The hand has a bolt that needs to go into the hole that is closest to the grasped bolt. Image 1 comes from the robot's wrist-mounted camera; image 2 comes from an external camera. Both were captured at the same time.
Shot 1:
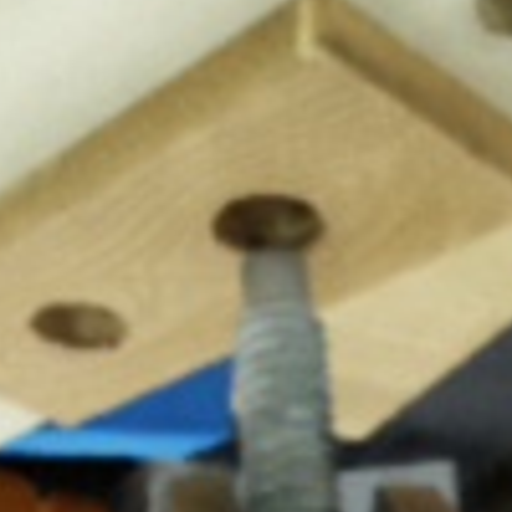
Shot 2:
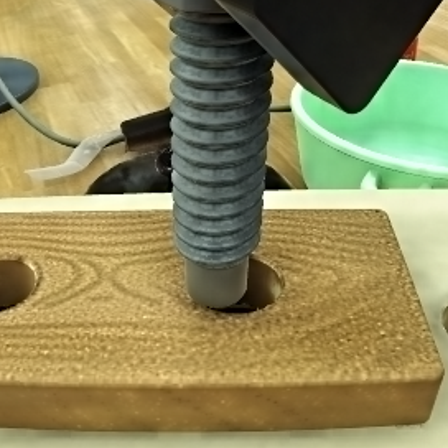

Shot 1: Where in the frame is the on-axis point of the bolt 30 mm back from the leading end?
(291, 487)
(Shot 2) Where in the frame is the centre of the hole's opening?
(236, 281)
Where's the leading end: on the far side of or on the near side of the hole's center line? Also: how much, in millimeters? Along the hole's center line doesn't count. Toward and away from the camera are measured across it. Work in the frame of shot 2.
near side, 4.0 mm
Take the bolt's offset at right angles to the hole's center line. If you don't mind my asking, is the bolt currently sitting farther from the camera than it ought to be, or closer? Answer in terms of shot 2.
closer
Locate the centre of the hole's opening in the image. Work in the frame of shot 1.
(268, 227)
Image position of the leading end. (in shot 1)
(273, 263)
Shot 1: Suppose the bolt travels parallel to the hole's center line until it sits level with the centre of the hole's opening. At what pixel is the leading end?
(273, 249)
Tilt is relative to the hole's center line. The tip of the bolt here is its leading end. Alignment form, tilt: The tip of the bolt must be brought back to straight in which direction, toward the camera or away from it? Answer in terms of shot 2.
The tip must be brought back 5° toward the camera.
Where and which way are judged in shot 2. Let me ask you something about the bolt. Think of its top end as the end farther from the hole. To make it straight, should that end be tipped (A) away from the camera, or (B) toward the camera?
A
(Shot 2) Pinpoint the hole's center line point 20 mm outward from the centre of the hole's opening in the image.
(237, 158)
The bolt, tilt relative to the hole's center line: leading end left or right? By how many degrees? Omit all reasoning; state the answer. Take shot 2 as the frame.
left, 2°
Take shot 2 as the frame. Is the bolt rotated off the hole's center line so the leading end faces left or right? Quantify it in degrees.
left, 2°
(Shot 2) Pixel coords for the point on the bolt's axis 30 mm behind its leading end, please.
(220, 91)
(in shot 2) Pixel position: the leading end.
(216, 287)
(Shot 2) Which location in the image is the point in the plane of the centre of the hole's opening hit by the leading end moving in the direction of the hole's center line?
(216, 299)
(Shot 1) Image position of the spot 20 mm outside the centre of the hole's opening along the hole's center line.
(265, 369)
